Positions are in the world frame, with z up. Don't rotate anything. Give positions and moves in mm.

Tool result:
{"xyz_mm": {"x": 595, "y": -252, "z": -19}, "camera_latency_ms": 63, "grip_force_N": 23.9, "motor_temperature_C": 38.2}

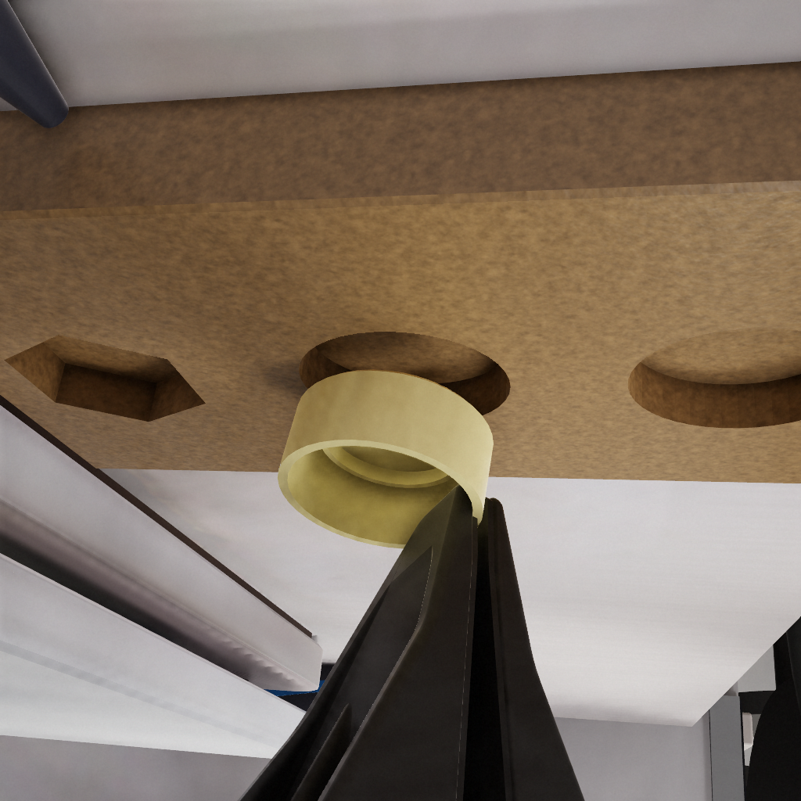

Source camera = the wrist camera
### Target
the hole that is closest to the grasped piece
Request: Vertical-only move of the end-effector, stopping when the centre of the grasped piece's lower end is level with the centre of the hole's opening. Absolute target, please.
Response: {"x": 595, "y": -252, "z": -25}
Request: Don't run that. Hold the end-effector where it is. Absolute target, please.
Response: {"x": 595, "y": -252, "z": -19}
